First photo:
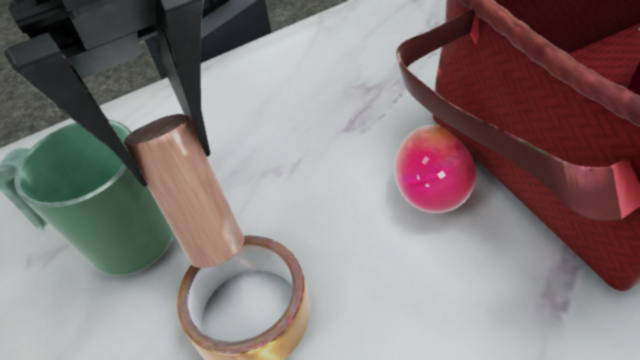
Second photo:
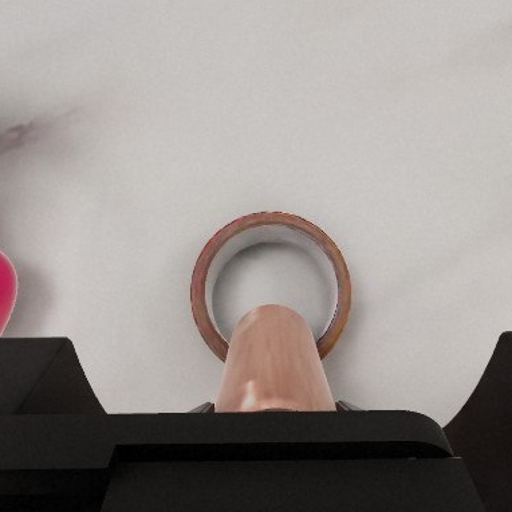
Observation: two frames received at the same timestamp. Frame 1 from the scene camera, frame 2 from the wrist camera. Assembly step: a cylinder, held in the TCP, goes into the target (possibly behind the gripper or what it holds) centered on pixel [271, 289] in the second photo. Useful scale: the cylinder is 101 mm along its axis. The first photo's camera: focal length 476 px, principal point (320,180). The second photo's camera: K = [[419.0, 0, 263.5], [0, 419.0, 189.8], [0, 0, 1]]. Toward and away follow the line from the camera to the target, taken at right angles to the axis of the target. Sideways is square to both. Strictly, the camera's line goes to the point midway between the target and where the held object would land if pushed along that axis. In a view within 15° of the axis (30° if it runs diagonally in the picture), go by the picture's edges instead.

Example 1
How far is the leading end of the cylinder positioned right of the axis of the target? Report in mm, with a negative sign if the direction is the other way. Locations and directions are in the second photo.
+0.3
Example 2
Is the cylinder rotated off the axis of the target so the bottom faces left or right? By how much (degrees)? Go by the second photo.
right, 1°
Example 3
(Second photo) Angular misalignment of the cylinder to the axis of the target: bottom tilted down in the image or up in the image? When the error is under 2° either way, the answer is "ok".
up
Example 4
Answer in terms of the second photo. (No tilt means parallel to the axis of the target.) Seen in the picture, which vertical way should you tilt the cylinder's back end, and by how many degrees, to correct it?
Up, 22°
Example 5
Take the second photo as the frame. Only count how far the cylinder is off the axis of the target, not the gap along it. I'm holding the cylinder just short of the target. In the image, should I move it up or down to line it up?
up
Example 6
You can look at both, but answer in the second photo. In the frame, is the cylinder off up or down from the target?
down
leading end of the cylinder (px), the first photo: (217,248)
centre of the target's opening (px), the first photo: (240,289)
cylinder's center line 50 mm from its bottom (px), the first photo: (189,193)
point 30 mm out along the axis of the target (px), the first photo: (230,268)
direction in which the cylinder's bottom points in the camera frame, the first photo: [0.28, 0.84, 0.46]
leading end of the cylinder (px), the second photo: (272,345)
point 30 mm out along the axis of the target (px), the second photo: (271,280)
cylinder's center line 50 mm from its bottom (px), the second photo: (273,392)
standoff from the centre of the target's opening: 15.6 mm
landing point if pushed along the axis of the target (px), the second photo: (271,346)
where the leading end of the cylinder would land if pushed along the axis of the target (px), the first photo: (222,260)
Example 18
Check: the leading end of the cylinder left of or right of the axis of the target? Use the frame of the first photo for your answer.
left
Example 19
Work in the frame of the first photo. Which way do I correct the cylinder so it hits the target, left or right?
right
